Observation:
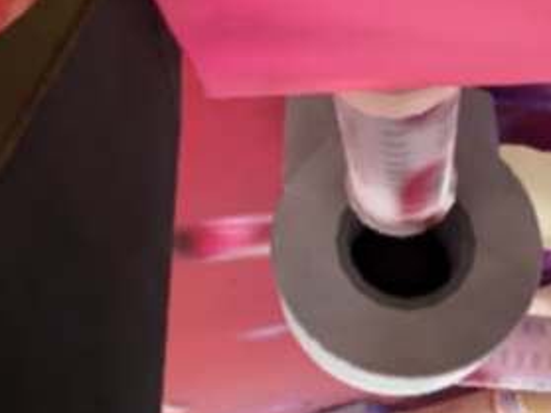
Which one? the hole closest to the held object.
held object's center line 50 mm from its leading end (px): [395, 79]
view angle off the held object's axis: 20 degrees
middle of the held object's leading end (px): [401, 184]

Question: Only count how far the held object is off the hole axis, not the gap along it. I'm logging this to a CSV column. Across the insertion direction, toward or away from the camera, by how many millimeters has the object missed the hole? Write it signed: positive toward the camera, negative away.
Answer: -11.3

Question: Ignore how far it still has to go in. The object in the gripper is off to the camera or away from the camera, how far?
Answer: Away from the camera, 11.3 mm.
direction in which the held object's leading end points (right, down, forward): [0.13, 0.34, 0.93]
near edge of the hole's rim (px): [392, 296]

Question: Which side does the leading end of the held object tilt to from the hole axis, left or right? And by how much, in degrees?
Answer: right, 5 degrees

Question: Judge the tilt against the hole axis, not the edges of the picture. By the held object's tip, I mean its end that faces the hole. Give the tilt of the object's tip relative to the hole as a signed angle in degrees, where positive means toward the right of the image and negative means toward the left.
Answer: +5°
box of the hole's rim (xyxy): [348, 188, 462, 297]
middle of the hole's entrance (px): [405, 241]

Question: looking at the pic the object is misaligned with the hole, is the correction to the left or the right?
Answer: to the right

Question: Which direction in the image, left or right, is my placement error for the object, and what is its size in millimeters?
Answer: Left, 3.8 mm
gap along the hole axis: 2.1 mm
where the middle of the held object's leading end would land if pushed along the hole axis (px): [400, 188]
